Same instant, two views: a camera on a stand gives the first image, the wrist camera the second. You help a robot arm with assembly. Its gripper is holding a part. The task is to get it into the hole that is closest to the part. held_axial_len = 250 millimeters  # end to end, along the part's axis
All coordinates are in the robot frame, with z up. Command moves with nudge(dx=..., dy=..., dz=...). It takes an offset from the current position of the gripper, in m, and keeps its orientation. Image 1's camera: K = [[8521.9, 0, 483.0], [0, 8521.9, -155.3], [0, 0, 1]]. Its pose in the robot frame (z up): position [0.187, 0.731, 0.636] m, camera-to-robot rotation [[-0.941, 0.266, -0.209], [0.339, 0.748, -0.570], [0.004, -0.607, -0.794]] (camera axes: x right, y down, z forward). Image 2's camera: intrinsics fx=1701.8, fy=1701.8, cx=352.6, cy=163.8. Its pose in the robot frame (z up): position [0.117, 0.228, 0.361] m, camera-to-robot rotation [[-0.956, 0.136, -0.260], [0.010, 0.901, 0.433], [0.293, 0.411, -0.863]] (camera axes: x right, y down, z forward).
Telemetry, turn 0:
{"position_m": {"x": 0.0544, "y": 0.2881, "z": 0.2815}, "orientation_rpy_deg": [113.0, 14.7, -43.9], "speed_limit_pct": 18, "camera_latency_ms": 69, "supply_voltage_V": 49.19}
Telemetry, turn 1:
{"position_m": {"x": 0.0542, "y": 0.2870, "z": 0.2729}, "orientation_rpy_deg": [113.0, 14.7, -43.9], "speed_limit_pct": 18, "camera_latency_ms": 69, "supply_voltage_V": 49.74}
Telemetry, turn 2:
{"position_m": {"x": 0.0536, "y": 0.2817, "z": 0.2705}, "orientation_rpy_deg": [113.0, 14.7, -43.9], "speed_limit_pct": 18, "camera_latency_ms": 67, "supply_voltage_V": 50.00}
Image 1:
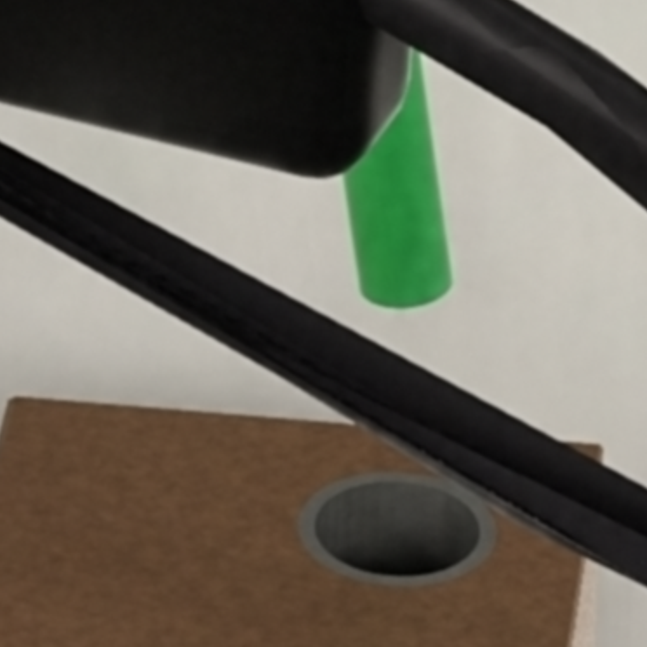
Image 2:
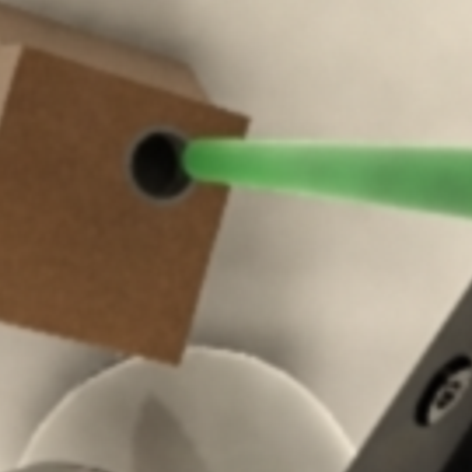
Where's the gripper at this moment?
{"x": 0.0536, "y": 0.2817, "z": 0.2705}

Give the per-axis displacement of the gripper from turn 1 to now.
{"x": -0.0006, "y": -0.0053, "z": -0.0024}

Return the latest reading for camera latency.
67 ms

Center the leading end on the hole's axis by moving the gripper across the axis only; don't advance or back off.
nudge(dx=0.0008, dy=0.0019, dz=0.0009)
